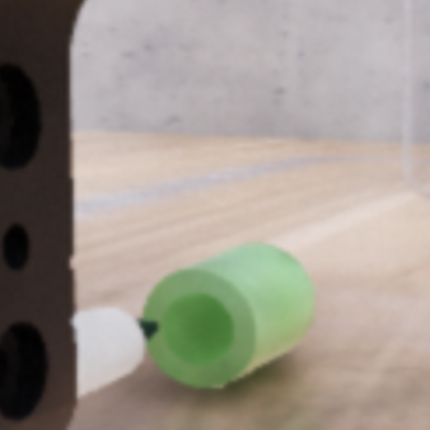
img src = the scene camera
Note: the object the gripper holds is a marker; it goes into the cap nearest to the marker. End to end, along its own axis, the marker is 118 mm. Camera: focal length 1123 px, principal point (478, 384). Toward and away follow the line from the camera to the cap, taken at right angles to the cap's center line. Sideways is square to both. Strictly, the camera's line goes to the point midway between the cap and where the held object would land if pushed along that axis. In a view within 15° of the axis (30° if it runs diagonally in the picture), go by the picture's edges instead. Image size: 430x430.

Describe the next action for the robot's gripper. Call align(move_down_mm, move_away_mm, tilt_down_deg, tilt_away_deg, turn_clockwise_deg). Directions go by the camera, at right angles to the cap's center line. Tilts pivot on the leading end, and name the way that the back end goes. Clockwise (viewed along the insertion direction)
align(2.5, -1.2, 3, 0, 0)
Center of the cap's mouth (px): (198, 329)
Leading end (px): (148, 329)
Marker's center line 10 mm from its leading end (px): (106, 342)
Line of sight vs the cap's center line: 26°
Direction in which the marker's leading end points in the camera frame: [0.18, -0.20, 0.96]
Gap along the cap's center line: 9.6 mm
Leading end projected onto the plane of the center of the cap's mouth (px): (181, 315)
